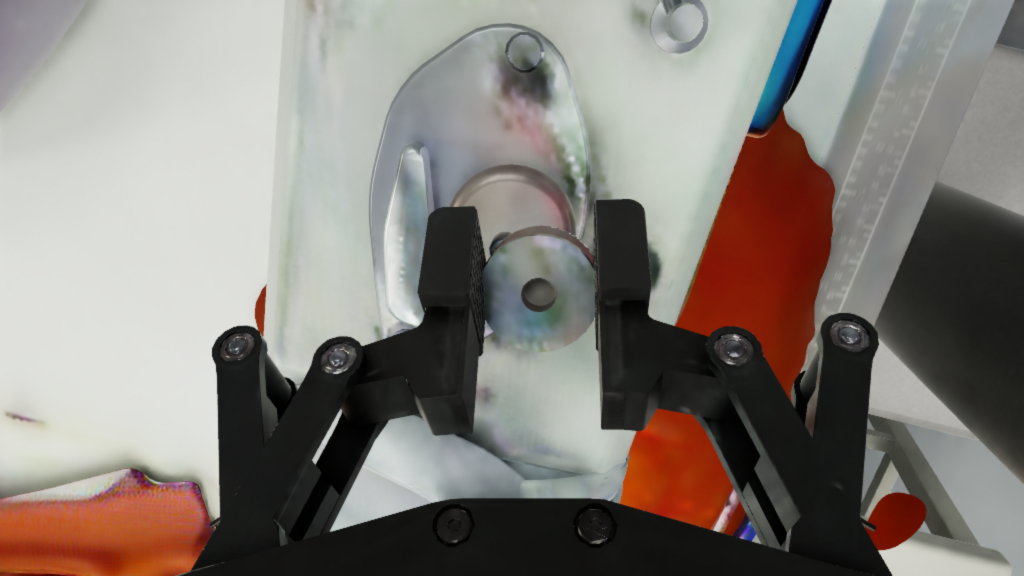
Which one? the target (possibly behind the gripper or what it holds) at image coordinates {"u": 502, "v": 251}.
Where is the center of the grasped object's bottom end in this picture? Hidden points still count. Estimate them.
[541, 282]
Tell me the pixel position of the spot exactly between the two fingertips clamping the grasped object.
[537, 245]
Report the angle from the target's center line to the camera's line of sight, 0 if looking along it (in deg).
17.9 deg
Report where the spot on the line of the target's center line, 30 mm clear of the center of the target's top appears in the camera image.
[483, 308]
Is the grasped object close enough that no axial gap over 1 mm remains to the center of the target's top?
No
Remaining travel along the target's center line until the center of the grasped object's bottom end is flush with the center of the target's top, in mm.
8.2 mm
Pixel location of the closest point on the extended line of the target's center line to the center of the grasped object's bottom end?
[498, 264]
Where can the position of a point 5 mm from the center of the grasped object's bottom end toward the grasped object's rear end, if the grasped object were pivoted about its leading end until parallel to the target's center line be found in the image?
[540, 292]
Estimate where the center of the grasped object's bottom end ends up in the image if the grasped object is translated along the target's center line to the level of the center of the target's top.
[543, 268]
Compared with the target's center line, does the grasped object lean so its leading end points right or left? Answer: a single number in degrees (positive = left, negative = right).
-1.1
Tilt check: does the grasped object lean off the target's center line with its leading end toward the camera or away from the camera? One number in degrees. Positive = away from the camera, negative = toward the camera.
3.6
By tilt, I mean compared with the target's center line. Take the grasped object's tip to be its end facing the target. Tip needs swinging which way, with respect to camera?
Toward the camera.
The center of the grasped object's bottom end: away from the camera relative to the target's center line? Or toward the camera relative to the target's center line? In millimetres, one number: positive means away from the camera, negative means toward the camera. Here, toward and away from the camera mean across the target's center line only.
1.5
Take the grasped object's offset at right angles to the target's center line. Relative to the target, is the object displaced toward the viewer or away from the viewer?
Away from the viewer
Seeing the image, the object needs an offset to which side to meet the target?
The left
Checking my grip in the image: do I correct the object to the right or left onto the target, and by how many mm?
Left, 8.5 mm
